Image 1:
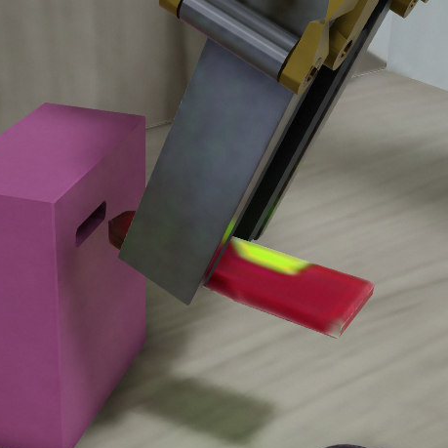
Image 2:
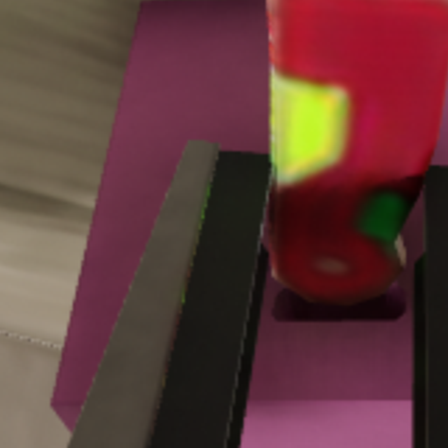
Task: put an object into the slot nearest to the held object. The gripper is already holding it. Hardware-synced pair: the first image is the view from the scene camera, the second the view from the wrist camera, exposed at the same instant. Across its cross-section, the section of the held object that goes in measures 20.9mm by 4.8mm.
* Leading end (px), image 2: (333,295)

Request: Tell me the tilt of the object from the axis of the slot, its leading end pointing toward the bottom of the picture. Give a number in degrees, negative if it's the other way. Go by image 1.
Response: -9

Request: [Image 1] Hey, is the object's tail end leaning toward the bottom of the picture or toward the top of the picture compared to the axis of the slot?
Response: Down
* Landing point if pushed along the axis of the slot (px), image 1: (91,218)

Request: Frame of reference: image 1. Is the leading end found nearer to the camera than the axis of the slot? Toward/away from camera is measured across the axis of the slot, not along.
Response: Yes
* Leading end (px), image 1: (113,221)
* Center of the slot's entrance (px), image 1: (91,223)
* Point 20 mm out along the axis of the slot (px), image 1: (160,235)

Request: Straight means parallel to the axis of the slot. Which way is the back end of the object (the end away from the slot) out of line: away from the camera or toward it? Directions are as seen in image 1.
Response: Toward it

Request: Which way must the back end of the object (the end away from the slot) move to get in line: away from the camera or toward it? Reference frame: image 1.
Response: Away from the camera
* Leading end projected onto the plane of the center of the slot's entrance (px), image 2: (339,313)
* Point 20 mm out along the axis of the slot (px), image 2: (322,243)
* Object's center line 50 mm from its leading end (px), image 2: (352,87)

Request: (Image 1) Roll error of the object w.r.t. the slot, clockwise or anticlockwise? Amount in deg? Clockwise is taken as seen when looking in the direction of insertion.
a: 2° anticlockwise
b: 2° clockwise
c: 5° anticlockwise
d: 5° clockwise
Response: a
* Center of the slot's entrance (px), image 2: (339,304)

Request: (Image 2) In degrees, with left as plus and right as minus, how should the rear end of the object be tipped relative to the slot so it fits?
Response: +11°

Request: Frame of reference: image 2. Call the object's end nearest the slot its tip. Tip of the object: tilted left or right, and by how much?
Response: Left by 11°
